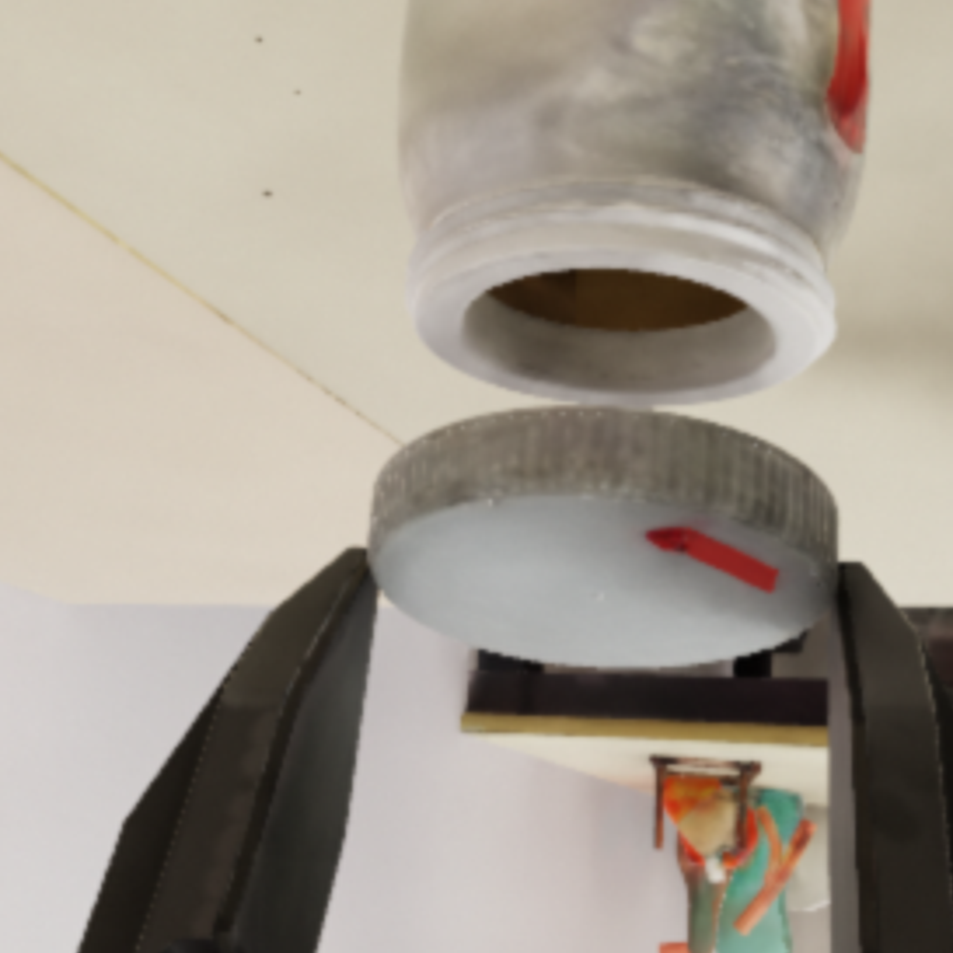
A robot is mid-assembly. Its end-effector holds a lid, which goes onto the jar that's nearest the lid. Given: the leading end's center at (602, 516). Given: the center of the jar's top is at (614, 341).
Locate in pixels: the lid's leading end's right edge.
(835, 530)

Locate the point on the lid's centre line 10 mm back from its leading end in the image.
(597, 600)

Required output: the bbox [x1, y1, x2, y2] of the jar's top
[410, 250, 823, 409]

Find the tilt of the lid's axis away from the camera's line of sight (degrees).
65

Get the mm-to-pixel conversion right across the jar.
9.5

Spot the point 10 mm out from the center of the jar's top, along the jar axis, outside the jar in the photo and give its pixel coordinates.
(608, 430)

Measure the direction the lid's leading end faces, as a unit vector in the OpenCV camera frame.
[0.08, -0.89, 0.45]

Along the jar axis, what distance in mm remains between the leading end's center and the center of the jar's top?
16.2 mm

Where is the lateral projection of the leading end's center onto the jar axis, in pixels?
(604, 487)

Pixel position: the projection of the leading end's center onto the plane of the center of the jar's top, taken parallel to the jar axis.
(612, 378)

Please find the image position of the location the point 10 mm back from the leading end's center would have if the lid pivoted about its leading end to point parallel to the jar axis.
(596, 605)

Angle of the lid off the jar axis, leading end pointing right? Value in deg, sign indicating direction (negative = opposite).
0

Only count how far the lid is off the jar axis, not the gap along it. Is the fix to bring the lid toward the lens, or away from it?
Toward the lens, 11.4 mm.

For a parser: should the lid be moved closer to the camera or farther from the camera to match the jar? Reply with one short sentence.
It should be moved closer to the camera.

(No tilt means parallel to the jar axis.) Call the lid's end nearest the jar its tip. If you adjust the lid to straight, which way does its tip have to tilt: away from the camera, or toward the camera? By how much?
Toward the camera, 10 degrees
